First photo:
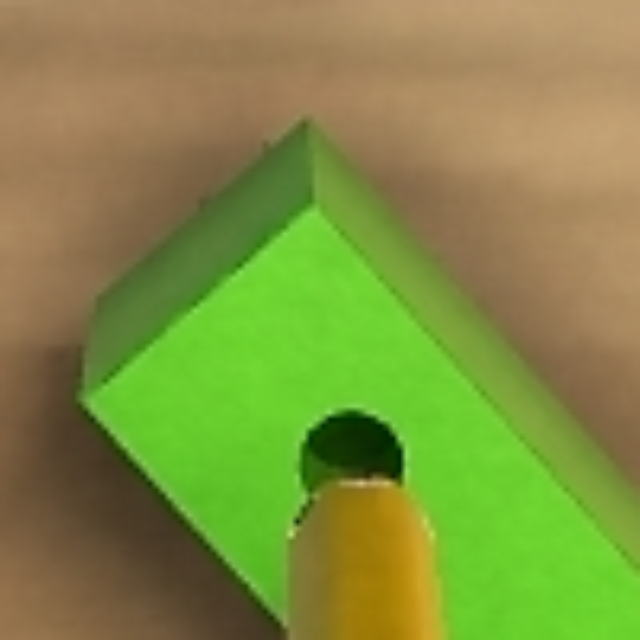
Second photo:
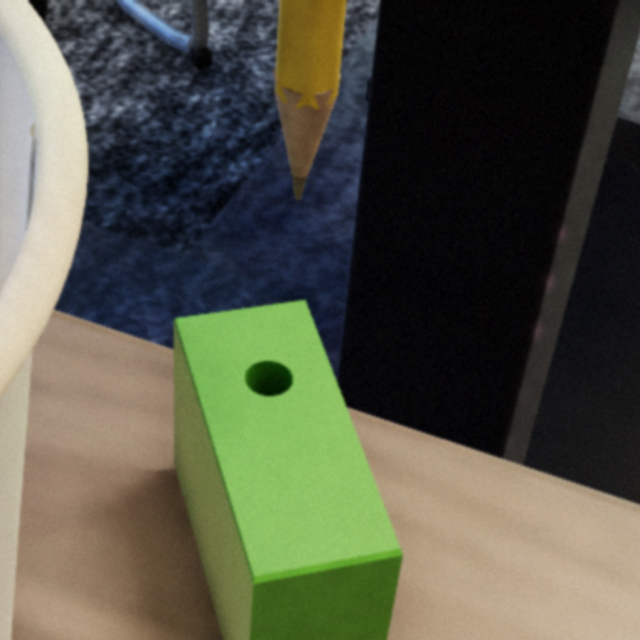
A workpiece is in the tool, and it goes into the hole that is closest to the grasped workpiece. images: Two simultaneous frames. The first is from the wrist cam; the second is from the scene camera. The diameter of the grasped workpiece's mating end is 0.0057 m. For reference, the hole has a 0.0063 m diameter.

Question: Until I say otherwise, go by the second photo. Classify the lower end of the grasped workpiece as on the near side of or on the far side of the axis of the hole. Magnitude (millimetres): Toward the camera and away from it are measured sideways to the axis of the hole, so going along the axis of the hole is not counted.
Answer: far side, 5.0 mm
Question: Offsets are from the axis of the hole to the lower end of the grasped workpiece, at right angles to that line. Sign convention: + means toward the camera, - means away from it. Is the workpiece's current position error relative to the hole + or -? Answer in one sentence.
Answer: The error is -.
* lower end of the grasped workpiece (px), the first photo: (357, 477)
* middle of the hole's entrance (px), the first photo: (351, 463)
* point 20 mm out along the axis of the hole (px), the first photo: (357, 545)
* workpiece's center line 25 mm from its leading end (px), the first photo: (363, 587)
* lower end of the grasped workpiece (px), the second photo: (297, 198)
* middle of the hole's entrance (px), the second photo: (268, 378)
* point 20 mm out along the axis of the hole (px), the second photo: (276, 265)
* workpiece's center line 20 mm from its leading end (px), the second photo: (308, 55)
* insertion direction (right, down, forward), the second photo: [-0.10, 0.65, 0.75]
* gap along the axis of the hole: 26.3 mm
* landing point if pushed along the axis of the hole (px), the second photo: (286, 351)
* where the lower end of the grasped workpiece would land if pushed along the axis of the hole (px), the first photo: (348, 374)
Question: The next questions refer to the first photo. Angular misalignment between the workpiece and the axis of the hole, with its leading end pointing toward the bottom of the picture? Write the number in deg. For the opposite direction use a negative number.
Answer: 1
